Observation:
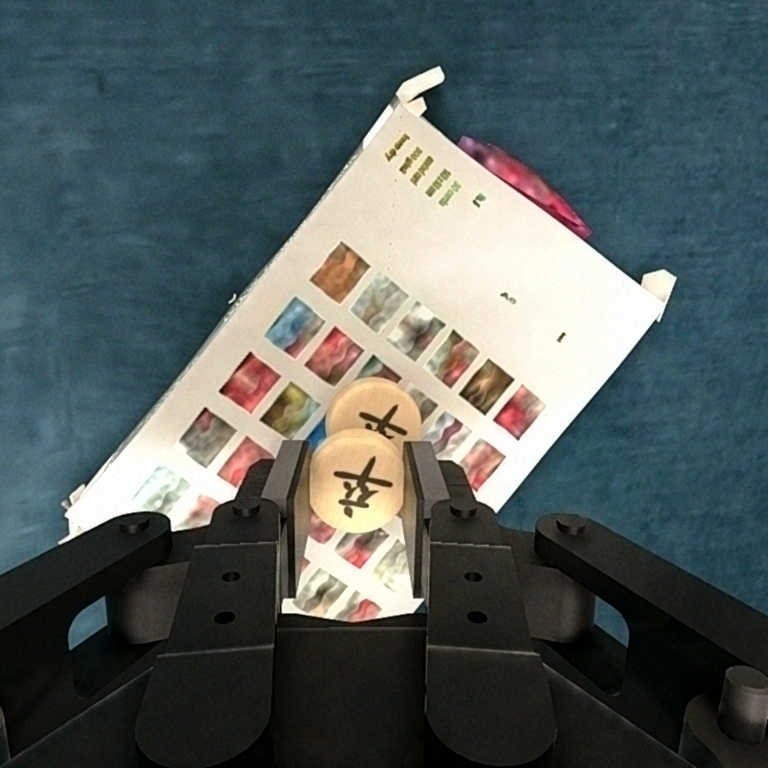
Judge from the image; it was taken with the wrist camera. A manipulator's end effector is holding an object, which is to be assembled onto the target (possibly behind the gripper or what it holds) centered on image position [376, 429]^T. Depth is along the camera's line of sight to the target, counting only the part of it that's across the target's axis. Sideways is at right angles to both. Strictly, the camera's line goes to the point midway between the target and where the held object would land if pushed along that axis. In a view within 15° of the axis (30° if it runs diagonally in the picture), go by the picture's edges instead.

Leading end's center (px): (357, 473)
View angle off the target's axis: 16°
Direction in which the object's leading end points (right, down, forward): [-0.03, -0.18, 0.98]
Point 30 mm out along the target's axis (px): (398, 461)
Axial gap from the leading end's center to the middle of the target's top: 1.8 mm
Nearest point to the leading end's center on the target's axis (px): (377, 430)
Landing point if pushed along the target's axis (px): (356, 471)
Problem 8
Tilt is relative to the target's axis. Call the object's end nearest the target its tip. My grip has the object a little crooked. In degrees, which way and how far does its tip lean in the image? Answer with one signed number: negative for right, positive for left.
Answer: -7°
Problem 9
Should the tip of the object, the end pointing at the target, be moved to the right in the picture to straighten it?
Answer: No
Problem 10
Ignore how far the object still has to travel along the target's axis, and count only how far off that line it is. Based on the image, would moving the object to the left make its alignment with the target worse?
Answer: Yes
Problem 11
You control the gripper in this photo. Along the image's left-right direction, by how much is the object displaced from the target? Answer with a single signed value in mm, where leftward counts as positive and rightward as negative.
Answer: +10.0 mm
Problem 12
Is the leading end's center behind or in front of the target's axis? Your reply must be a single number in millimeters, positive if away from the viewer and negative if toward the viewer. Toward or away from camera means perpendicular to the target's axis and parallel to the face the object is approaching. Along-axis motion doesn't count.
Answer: 7.7
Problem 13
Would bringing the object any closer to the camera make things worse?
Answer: No
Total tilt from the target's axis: 8°
